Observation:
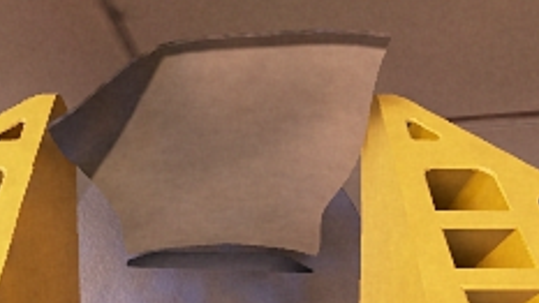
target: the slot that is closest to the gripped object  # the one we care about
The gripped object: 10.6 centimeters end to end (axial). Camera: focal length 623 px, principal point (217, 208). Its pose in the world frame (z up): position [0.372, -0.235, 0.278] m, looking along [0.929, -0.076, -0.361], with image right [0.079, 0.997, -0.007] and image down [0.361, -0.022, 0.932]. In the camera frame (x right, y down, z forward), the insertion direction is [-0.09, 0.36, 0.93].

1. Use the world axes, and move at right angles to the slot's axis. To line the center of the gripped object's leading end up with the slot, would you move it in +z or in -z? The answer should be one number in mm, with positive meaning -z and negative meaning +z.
-2.3
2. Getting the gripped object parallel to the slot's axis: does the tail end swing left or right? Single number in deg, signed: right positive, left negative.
4.8
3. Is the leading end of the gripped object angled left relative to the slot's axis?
No
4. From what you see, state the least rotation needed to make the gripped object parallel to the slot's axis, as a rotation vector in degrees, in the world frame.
[0, -1, -5]
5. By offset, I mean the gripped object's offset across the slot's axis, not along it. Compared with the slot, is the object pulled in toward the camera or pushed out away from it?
Pushed out
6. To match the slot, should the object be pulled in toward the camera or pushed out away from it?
Pulled in
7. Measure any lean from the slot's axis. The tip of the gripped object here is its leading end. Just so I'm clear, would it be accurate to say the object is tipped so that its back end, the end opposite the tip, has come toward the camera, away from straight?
Yes
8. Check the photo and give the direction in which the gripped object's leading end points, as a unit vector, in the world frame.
[1.00, -0.08, -0.01]
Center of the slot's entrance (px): (220, 260)
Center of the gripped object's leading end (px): (221, 249)
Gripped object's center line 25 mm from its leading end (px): (222, 221)
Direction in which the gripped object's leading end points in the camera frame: [0.00, 0.35, 0.94]
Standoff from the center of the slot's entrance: 4.7 mm
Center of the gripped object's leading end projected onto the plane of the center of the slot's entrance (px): (220, 253)
